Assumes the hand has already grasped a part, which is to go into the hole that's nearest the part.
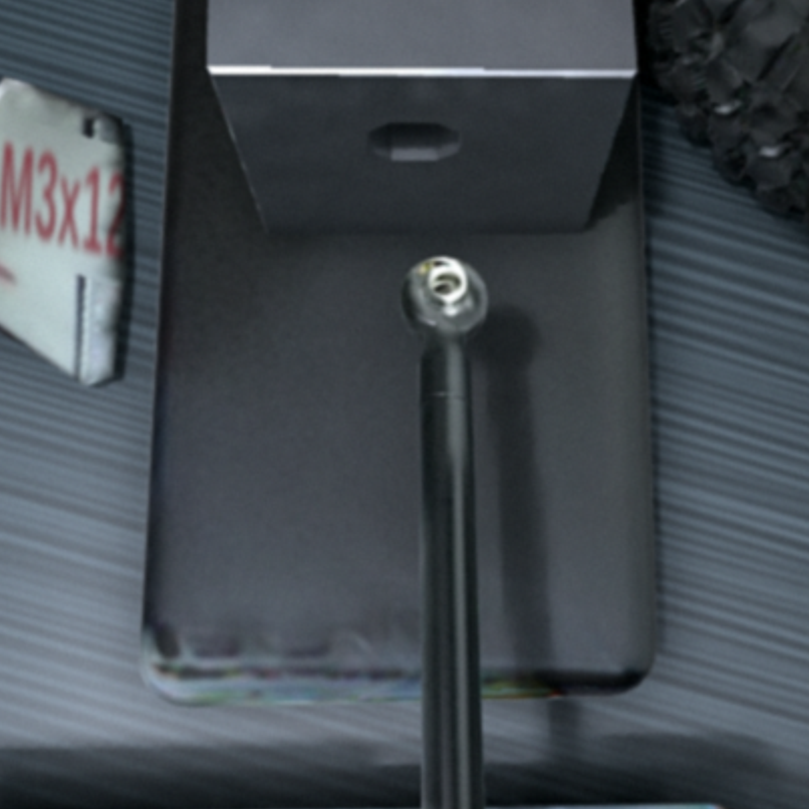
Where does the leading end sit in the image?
(442, 264)
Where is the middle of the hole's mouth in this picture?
(413, 142)
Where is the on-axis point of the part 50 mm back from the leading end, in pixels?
(453, 709)
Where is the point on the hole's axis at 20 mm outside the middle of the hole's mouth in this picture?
(417, 298)
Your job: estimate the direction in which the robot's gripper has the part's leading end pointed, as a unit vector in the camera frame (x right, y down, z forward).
[-0.04, -0.93, 0.36]
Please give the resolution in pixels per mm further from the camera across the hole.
4.4
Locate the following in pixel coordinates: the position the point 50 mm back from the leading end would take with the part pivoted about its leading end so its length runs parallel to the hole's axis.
(454, 716)
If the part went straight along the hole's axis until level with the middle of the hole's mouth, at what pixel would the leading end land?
(438, 119)
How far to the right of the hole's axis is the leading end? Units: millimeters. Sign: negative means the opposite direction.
+3.0
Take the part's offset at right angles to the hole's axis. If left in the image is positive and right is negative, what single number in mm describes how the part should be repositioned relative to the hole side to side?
+3.0 mm
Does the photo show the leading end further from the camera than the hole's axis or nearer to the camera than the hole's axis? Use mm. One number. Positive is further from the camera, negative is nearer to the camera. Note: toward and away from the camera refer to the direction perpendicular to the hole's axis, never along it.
-5.0
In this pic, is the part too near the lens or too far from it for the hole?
Too near
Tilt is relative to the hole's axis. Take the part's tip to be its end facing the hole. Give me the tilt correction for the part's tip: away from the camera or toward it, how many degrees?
Toward the camera, 11°
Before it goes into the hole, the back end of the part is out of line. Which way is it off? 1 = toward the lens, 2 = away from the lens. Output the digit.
1
